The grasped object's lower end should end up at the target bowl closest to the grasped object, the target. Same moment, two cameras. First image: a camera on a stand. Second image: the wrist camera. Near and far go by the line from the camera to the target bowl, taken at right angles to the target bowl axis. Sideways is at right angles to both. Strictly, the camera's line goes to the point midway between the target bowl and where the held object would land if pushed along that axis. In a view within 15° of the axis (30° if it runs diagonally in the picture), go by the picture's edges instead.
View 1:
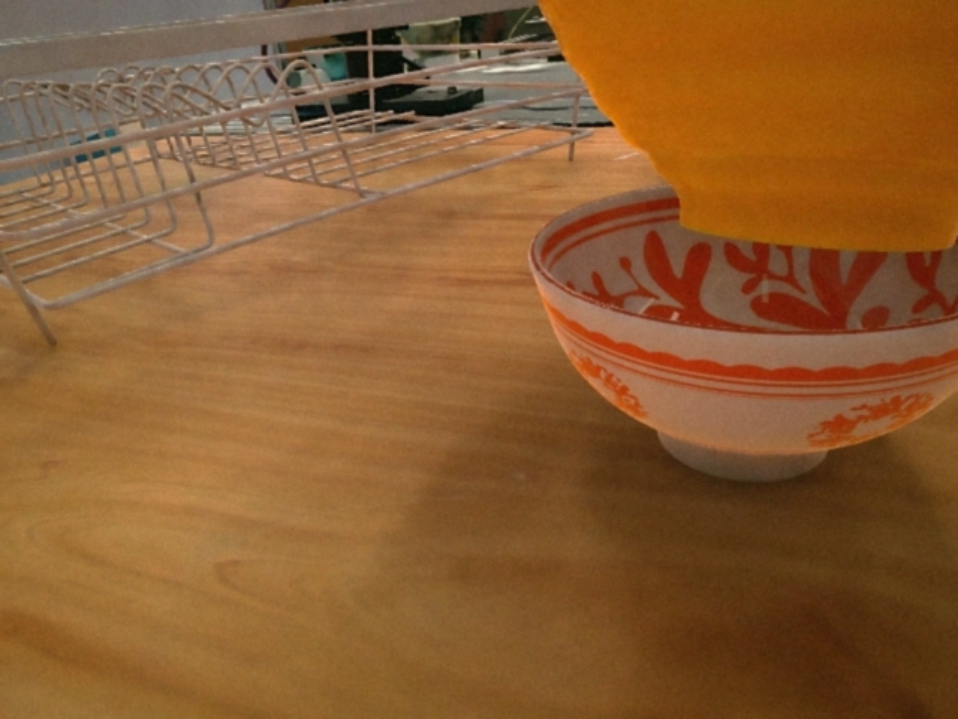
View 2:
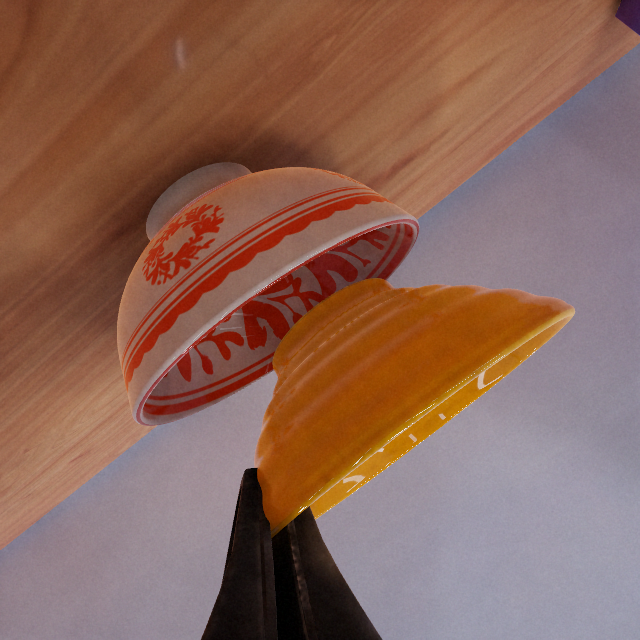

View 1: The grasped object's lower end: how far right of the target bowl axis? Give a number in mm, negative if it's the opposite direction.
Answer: 11
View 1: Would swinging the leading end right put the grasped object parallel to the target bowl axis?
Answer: yes
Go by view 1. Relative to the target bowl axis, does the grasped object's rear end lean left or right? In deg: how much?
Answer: right, 3°
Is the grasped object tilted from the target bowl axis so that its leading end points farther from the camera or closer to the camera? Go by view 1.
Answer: closer
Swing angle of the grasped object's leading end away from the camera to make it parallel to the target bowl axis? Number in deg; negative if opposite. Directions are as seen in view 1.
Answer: 12
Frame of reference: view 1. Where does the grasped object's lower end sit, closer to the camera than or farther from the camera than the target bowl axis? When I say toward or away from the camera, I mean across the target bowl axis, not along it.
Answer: closer
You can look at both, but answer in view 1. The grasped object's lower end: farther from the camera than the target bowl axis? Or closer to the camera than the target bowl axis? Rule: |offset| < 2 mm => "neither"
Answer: closer
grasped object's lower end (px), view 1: [807, 232]
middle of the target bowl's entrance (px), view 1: [757, 236]
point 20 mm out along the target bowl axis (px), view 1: [765, 155]
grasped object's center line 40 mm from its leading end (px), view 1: [841, 37]
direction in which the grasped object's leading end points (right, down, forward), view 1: [-0.04, 0.95, 0.30]
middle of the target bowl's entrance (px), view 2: [290, 331]
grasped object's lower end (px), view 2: [333, 329]
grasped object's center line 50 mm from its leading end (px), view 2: [416, 437]
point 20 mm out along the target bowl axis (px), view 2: [322, 376]
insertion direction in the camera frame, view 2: [-0.58, -0.79, 0.18]
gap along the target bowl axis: 7 mm
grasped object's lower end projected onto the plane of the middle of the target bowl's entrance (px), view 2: [323, 315]
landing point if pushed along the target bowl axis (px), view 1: [804, 260]
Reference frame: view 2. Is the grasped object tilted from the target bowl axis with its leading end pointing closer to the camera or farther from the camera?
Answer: farther
